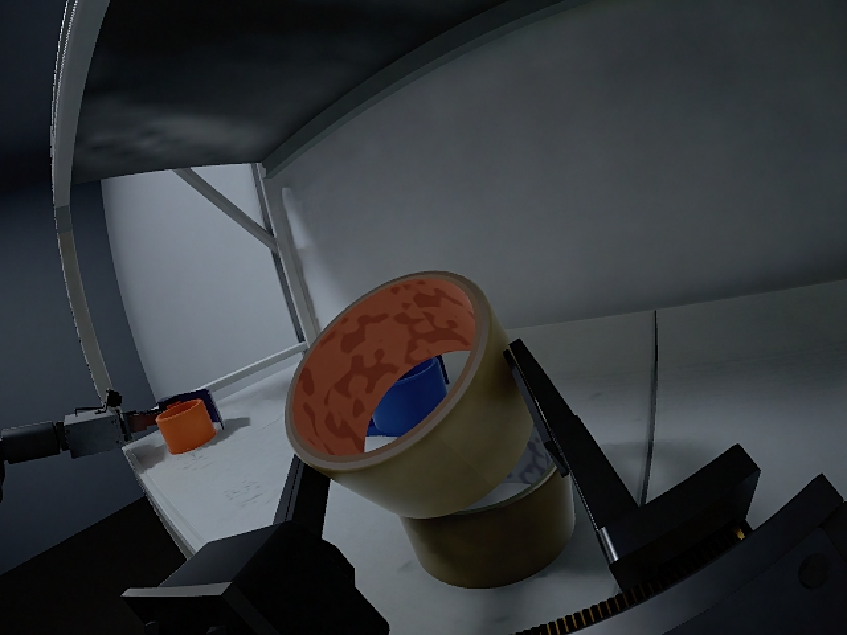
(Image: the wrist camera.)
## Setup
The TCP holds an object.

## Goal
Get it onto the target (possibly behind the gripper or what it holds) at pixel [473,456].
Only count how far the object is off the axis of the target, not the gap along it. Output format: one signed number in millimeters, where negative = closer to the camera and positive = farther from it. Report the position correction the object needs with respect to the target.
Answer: 4

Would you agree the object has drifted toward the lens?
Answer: Yes

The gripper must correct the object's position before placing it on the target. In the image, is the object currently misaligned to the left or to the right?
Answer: To the left

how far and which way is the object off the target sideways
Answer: 11 mm left

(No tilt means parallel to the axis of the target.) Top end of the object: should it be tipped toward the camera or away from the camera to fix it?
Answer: away

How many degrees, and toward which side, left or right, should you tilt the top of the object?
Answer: 17 degrees, right
